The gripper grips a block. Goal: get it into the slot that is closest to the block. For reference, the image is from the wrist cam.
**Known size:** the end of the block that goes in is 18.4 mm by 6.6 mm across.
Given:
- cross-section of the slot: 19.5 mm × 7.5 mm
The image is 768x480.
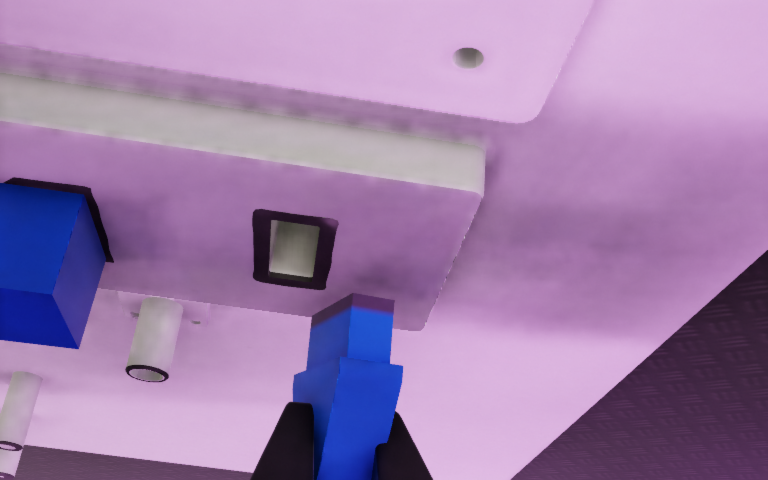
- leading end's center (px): [351, 308]
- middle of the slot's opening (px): [292, 253]
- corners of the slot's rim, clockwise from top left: [269, 219], [320, 226], [312, 283], [267, 276]
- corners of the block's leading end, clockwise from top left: [311, 315], [352, 292], [394, 300], [349, 322]
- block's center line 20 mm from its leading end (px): [339, 441]
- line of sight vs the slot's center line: 63°
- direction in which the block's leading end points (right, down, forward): [0.07, -0.95, 0.31]
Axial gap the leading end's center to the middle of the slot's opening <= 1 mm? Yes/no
no
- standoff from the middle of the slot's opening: 8 mm
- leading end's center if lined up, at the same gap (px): [285, 300]
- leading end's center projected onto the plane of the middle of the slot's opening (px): [356, 261]
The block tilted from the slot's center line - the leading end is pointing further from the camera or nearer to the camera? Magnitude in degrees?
nearer, 11°
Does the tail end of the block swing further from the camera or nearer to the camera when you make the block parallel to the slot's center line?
nearer
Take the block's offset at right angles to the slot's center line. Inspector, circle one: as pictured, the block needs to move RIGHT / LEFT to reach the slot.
Left
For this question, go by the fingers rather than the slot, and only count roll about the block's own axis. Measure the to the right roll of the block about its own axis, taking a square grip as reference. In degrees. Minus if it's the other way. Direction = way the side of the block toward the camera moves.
14
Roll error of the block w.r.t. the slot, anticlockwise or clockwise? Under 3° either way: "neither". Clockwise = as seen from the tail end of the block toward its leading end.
clockwise
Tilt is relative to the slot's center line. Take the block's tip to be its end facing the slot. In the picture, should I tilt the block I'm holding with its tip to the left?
No
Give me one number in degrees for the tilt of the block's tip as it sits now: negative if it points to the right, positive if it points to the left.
+2°
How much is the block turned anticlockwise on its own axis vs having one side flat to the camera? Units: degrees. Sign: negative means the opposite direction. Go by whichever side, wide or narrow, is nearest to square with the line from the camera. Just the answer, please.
-20
